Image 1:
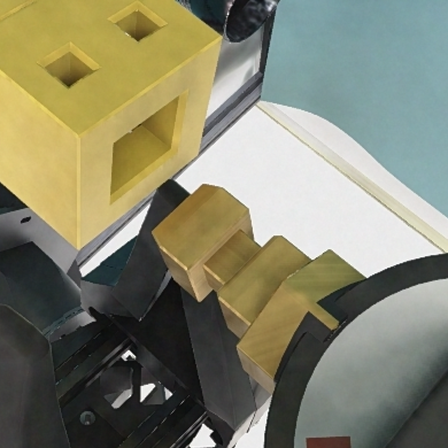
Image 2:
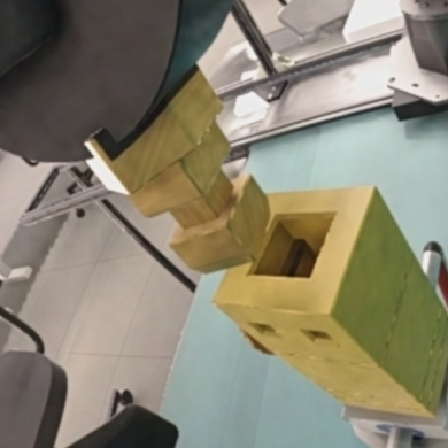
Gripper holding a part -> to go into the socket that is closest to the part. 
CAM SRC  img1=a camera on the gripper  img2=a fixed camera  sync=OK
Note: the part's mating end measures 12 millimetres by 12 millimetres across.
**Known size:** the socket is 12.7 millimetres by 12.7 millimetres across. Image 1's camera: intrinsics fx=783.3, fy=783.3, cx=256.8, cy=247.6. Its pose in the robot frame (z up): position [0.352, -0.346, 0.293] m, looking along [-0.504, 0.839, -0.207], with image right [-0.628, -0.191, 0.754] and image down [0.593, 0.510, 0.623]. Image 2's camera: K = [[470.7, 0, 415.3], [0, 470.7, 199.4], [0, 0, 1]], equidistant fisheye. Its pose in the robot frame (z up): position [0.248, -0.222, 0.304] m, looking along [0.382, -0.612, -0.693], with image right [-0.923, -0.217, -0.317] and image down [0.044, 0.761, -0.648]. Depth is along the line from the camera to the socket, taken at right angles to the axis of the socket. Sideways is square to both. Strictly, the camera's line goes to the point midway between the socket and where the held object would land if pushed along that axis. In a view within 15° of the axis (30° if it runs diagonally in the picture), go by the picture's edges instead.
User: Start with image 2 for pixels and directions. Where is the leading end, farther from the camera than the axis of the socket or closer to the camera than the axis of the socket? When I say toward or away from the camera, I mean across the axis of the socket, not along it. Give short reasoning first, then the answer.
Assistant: Image 2: leading end at [238, 245], socket at [290, 244]
Image 1: leading end at [182, 222], socket at [148, 148]
Let g be the gap along the axis, d the offset away from image 2's camera, and s the offset to the right in image 2
s ≈ -6.7 mm
In image 2 it looks 5.2 mm out along the axis: 0.77 g + 0.64 d + 0.03 s = 5.2
In image 1 it looks 10.3 mm out along the axis: 0.92 g - 0.35 d - 0.16 s = 10.3
Solving: g = 9.1 mm, d = -2.5 mm
Answer: closer
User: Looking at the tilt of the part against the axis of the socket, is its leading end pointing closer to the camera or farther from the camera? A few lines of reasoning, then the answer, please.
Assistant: Leading end at [238, 245]
30 mm back along its center line: [122, 88]
If it were straight, that would be at [115, 100]
The difference has a component of 6.1 px farther from the camera
At about 1.71 px/mm, that's 6.1 / 1.71 = 3.6 mm
Its back end leans asin(3.6 / 30) = 7° that way, so its leading end points closer to the camera
Answer: closer
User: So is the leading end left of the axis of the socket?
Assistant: yes
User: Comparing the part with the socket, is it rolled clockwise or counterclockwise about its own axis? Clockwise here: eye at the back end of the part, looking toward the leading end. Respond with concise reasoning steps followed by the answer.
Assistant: Across its leading end, its midline runs from [213, 253] to [266, 237]
Matched to the socket, that would run from [216, 246] to [263, 244]
So it's rolled about 15° counterclockwise
Answer: counterclockwise
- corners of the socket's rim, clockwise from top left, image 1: [116, 143], [185, 92], [175, 152], [112, 201]
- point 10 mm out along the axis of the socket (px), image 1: [201, 192]
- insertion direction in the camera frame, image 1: [-0.75, -0.62, 0.21]
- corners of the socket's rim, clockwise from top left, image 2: [276, 215], [333, 214], [308, 277], [249, 274]
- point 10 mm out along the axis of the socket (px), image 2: [260, 207]
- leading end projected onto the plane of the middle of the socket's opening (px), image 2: [269, 277]
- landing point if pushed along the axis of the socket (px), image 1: [136, 183]
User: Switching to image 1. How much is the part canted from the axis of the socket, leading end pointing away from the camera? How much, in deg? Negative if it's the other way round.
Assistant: 7
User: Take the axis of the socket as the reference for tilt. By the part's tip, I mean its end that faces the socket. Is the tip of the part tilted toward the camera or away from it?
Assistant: away
